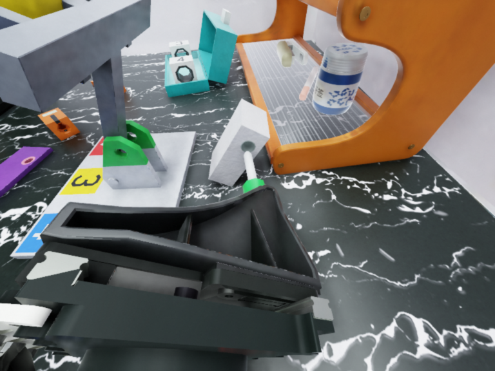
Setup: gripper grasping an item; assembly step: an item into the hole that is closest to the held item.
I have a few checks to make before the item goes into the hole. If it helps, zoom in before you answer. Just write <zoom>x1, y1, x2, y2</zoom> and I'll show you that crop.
<zoom>210, 80, 310, 180</zoom>
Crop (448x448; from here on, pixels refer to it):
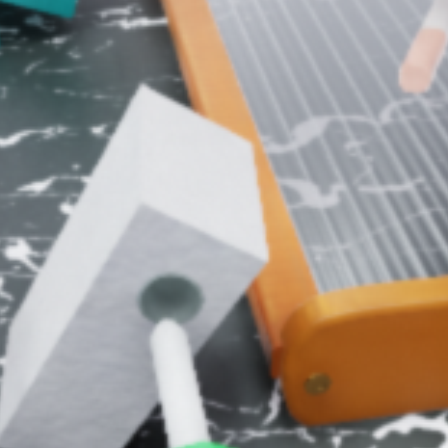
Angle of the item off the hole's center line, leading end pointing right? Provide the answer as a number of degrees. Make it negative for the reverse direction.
-7
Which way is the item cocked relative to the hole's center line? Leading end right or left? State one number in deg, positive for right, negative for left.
-7
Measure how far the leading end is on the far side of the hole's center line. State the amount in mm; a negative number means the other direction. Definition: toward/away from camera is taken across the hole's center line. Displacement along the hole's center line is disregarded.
4
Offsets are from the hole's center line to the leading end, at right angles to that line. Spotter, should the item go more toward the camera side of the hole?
Yes
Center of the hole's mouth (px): (170, 300)
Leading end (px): (165, 326)
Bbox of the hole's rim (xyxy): [141, 276, 199, 322]
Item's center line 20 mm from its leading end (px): (178, 390)
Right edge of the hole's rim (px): (199, 299)
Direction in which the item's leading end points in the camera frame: [-0.13, -0.76, 0.63]
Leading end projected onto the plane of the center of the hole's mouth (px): (165, 316)
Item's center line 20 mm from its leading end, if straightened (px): (167, 391)
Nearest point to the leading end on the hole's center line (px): (170, 311)
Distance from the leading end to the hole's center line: 5 mm
